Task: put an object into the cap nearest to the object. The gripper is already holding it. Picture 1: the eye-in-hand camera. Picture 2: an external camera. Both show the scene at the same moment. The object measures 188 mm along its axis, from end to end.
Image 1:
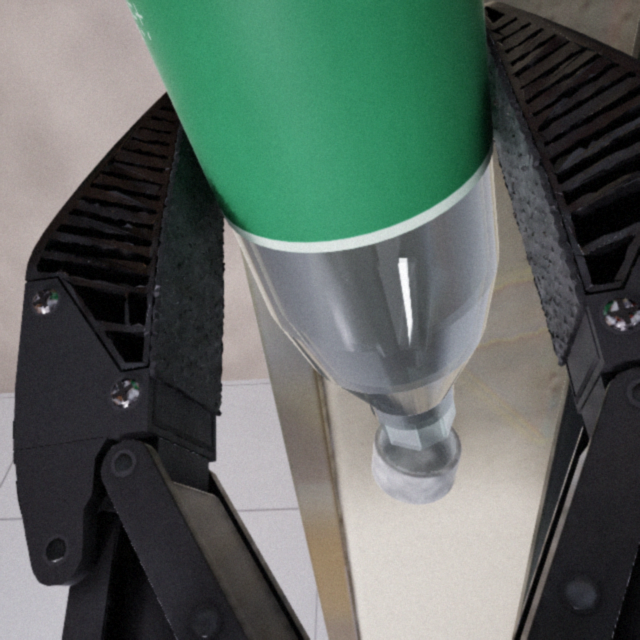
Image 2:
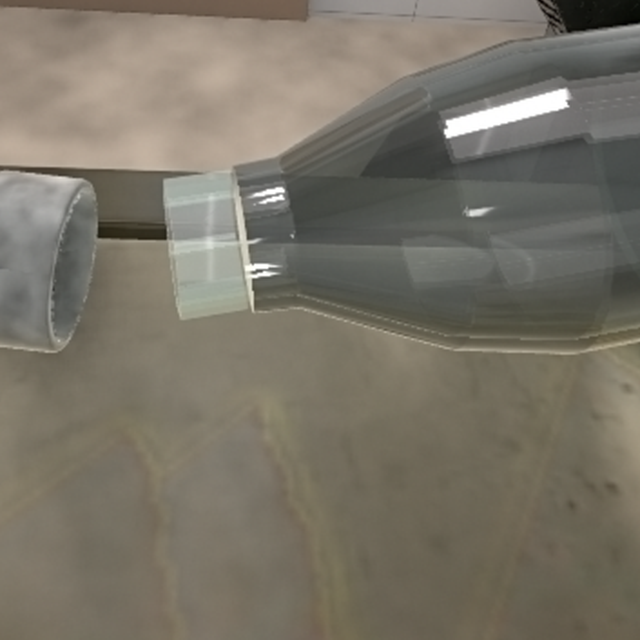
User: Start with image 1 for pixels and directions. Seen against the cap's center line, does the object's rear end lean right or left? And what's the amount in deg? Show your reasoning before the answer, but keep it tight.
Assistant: Leading end at (416, 417)
50 mm back along its center line: (387, 305)
If it were straight, that would be at (437, 288)
The difference has a component of 45.6 px left
At about 3.95 px/mm, that's 45.6 / 3.95 = 11.5 mm
Its rear end leans asin(11.5 / 50) = 13° that way, so its leading end points right
=> 13° left

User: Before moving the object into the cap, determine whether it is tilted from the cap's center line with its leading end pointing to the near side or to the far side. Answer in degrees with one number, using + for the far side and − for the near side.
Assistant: +9

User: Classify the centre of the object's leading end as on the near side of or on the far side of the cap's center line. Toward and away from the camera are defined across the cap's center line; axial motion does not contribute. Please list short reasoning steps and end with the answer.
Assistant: Image 1: leading end at (416, 417), cap at (417, 441)
Image 2: leading end at (172, 249), cap at (75, 264)
Let g be the gap along the axis, d the offset away from image 1's camera, and s the offset to the right in image 1
s ≈ -1.5 mm
In image 1 it looks 7.1 mm out along the axis: 0.64 g + 0.77 d = 7.1
In image 2 it looks 15.5 mm out along the axis: 0.97 g + 0.16 d - 0.18 s = 15.5
Solving: g = 16.4 mm, d = -4.4 mm
=> near side

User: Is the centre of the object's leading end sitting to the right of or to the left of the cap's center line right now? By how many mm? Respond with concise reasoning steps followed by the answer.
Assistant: Leading end at (416, 417), cap at (417, 441)
Gap along the axis ≈ 16.4 mm
Pushed straight in, it lands at (411, 451)
Its miss has a component of 4.6 px left
Scale that way ≈ 3.1 px/mm
Offset = 4.6 / 3.1 = 1.5 mm
=> 1.5 mm left
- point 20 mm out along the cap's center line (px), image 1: (424, 400)
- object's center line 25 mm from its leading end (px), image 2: (315, 226)
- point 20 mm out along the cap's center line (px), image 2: (190, 277)
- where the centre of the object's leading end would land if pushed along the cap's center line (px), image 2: (77, 238)

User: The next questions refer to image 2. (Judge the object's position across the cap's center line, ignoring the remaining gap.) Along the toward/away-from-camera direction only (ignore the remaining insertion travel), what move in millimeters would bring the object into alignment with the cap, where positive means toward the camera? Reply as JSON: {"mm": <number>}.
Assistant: {"mm": -1.7}

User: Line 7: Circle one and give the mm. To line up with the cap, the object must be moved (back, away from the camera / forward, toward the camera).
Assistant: Back, away from the camera, 1.7 mm
